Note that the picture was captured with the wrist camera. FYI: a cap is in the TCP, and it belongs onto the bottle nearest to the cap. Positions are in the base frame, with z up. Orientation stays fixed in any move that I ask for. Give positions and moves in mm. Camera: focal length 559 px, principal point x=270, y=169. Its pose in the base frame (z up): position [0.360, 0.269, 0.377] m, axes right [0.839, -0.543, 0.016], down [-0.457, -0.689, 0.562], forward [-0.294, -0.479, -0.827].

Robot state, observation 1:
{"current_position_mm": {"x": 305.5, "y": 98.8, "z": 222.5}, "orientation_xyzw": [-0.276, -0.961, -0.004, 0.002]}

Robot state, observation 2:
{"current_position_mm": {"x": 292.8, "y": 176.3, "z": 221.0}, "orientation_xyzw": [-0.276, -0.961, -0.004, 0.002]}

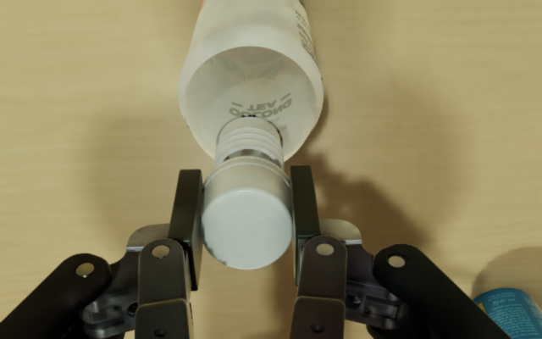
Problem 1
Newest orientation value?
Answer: [-0.276, -0.961, -0.004, 0.002]
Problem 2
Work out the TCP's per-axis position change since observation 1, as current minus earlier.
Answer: {"x": -12.7, "y": 77.5, "z": -1.5}
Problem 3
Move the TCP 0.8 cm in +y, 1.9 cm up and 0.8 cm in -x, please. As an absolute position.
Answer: {"x": 284.8, "y": 184.3, "z": 240.0}
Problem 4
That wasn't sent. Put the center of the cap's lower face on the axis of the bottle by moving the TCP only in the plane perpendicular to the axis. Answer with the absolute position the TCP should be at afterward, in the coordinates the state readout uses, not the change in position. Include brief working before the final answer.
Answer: Now at {"x": 292.8, "y": 176.3, "z": 221.0}
Move by {"x": 0.1, "y": 0.1, "z": 0.0}
x: 292.8 + 0.1 = 292.9
y: 176.3 + 0.1 = 176.4
z: 221.0 + 0.0 = 221.0
=> {"x": 292.9, "y": 176.4, "z": 221.0}
